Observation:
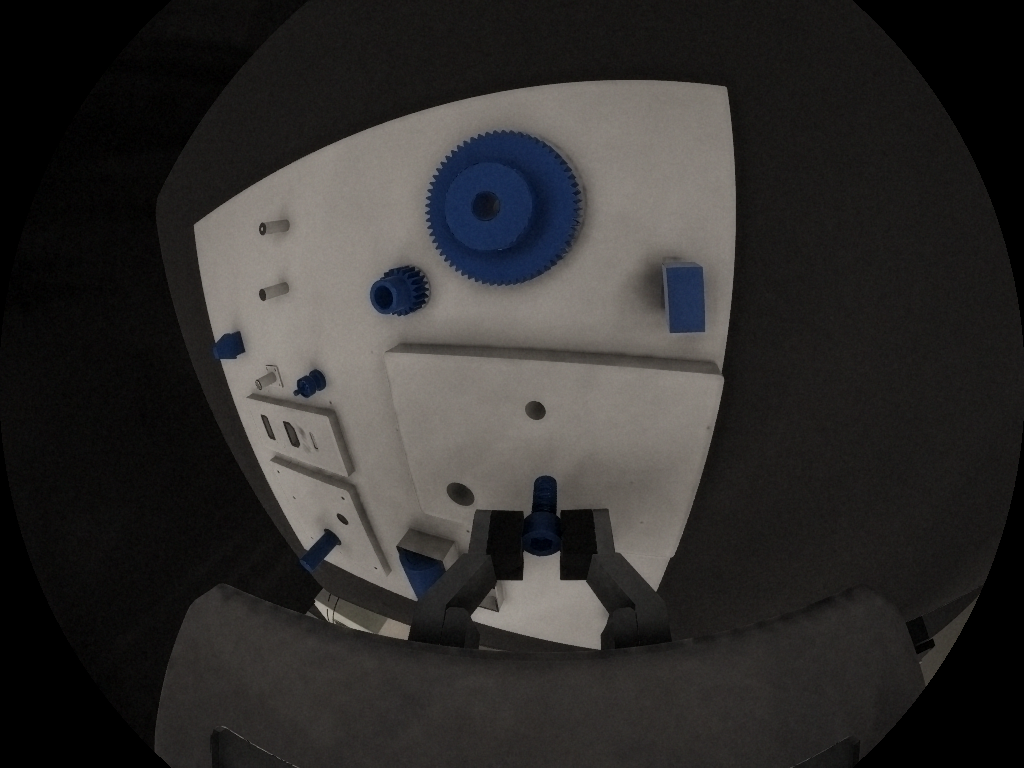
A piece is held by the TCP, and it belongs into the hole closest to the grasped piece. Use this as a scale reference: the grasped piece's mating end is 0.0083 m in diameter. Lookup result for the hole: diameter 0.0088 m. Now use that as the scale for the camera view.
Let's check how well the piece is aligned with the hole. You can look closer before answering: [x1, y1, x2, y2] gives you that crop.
[430, 370, 650, 590]
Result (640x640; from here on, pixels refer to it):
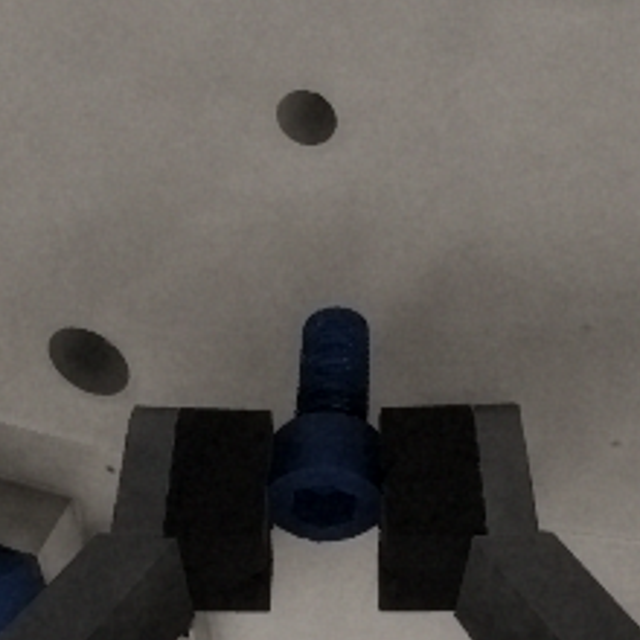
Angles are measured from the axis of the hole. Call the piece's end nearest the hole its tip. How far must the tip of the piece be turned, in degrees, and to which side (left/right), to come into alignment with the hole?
11 degrees, right
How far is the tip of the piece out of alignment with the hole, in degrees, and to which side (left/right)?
11 degrees, left
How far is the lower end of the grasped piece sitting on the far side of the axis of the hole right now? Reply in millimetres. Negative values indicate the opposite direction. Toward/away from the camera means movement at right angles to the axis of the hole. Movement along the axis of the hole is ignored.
7
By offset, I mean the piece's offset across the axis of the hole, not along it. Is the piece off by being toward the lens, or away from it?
Away from the lens, 7 mm.
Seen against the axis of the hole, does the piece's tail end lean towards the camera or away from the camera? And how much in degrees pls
towards, 4 deg
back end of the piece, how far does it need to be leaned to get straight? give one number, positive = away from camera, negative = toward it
+4°
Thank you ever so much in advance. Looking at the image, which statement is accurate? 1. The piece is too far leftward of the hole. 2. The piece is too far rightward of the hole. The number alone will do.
2
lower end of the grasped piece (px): (336, 328)
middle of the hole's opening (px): (306, 118)
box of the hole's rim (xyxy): [276, 91, 335, 144]
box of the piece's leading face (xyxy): [303, 303, 368, 352]
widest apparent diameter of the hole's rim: 61 px
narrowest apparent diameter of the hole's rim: 51 px
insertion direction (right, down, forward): [0.32, -0.41, 0.86]
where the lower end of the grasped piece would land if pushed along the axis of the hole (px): (385, 198)
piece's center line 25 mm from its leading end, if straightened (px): (277, 473)
